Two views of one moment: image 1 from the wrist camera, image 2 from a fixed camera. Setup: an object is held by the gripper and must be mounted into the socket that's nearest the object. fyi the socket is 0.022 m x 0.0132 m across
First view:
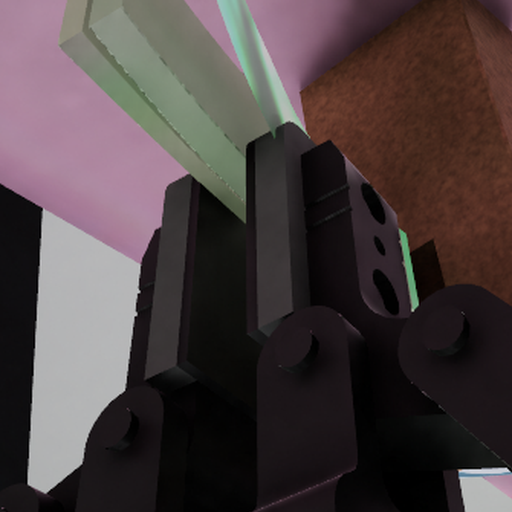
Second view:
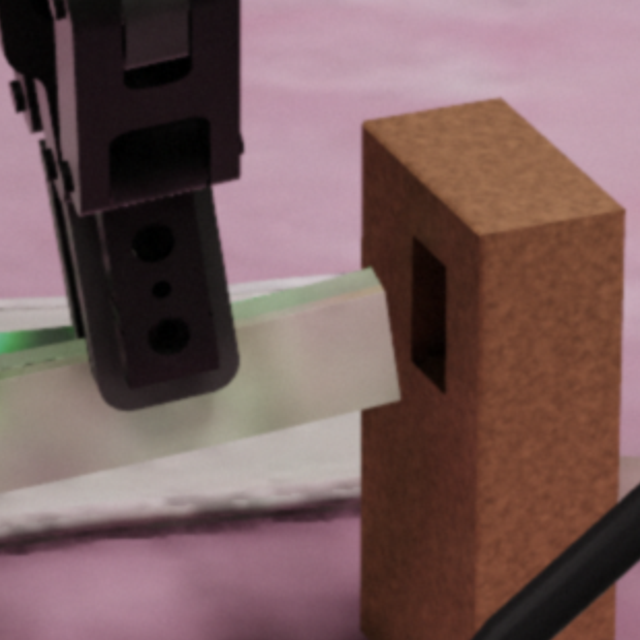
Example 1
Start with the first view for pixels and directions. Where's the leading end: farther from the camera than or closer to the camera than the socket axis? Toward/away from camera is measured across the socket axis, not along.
Farther

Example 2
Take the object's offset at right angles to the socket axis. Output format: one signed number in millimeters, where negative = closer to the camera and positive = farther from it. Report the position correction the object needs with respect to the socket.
-1.5

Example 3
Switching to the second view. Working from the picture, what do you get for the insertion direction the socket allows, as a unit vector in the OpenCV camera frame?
[0.93, -0.17, 0.34]

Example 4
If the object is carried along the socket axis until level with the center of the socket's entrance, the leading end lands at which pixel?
(429, 325)

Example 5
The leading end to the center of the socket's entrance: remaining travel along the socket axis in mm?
7.3 mm

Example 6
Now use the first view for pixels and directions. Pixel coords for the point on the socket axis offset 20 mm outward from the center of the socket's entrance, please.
(346, 267)

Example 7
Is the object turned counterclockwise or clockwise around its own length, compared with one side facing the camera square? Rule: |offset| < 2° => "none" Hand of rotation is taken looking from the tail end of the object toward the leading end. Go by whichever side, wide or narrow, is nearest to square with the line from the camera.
Clockwise

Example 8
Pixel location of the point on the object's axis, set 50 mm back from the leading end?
(222, 108)

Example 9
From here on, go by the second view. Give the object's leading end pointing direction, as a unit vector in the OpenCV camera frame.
[0.97, -0.21, 0.11]

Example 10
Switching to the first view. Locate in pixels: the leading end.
(390, 283)

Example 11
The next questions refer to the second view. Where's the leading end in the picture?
(386, 333)

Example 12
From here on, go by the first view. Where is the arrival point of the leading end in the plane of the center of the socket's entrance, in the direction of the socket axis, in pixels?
(414, 296)

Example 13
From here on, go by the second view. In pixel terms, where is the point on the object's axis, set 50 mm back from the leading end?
(72, 402)

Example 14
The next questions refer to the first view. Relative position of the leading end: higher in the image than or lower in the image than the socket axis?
Higher

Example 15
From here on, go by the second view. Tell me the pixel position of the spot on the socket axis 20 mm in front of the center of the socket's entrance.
(309, 336)

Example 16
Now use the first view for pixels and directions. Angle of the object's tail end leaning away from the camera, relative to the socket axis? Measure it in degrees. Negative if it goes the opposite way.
-1

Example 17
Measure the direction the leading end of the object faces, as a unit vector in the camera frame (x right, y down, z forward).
[0.48, 0.59, 0.65]

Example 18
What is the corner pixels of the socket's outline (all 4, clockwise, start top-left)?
(380, 271), (433, 238), (458, 339), (401, 372)

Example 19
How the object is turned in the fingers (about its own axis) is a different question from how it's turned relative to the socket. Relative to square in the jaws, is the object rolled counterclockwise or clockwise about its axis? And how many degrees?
Counterclockwise, 1°

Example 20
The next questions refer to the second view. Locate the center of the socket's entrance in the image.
(428, 314)

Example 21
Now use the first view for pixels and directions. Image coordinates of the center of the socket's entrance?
(417, 303)
